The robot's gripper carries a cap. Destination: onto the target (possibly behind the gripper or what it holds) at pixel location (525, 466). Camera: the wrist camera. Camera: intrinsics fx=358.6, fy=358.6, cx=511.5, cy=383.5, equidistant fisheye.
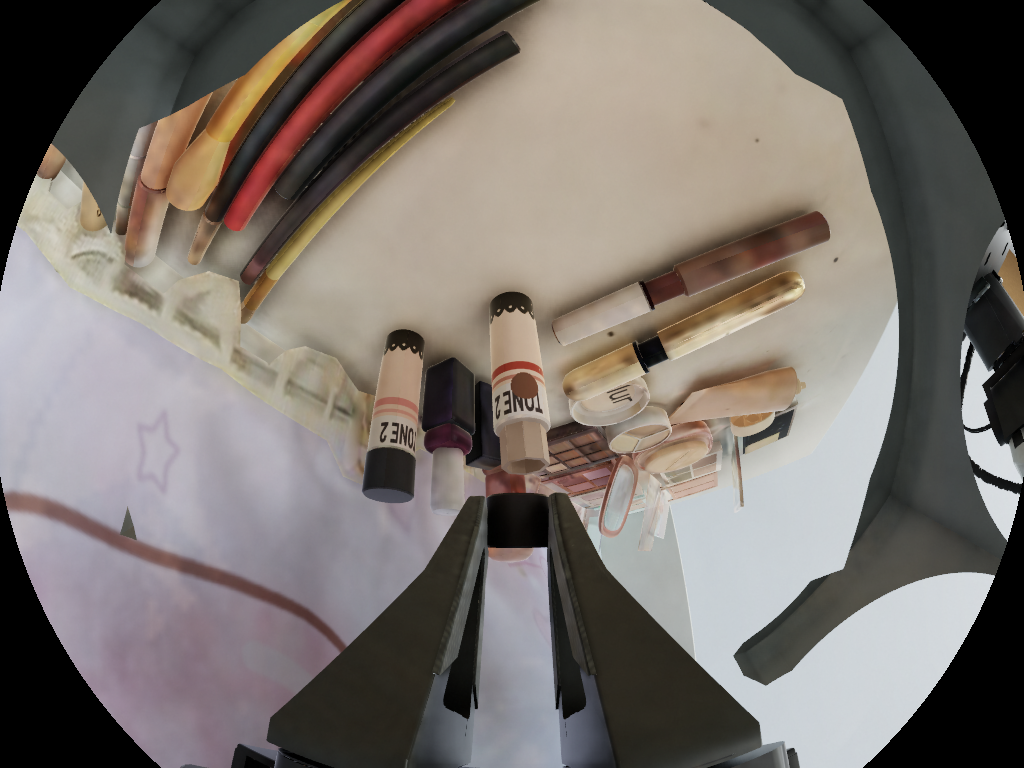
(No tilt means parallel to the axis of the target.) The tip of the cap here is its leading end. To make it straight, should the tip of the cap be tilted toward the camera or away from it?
The tip should be tilted 9° away from the camera.

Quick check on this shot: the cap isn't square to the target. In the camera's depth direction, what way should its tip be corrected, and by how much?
Away from the camera, 9°

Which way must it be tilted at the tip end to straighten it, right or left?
left

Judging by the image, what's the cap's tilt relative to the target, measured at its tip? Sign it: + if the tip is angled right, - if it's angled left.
4°

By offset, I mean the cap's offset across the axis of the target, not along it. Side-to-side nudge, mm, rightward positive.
3.2 mm

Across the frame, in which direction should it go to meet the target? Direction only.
right

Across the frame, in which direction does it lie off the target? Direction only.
left

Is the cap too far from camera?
Yes

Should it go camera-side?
Yes.
